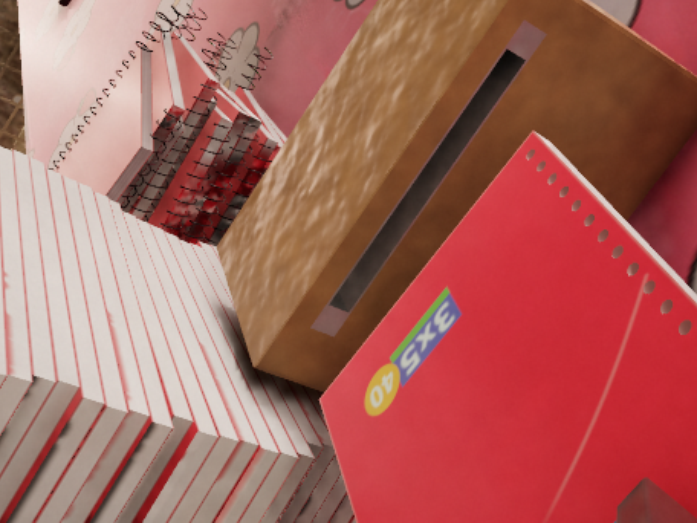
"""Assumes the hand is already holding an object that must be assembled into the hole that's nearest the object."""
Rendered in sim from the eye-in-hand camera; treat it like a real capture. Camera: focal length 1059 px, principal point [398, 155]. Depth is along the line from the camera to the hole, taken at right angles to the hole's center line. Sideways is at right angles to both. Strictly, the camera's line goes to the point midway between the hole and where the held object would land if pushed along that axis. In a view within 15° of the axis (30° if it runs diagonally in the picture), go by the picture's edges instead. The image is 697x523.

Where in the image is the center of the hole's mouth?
[424, 186]

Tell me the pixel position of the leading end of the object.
[432, 274]

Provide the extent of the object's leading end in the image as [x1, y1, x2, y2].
[319, 130, 551, 408]

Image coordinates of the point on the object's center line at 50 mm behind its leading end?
[506, 409]

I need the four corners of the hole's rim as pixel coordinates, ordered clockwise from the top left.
[506, 48], [525, 60], [348, 312], [328, 304]

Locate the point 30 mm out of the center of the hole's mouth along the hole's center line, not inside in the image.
[467, 247]

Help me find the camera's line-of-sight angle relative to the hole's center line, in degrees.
35°

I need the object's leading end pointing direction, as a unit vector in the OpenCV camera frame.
[-0.25, -0.40, 0.88]

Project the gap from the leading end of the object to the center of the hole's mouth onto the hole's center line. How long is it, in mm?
32 mm

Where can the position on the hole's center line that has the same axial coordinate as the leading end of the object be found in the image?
[471, 253]

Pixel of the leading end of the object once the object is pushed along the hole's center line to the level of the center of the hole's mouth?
[389, 204]

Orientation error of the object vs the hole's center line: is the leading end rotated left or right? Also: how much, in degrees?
Right, 1°

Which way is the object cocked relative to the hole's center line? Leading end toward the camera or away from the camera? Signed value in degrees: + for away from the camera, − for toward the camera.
5

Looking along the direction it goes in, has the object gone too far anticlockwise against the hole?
No

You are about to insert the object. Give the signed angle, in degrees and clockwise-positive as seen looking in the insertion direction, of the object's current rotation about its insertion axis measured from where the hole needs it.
+4°
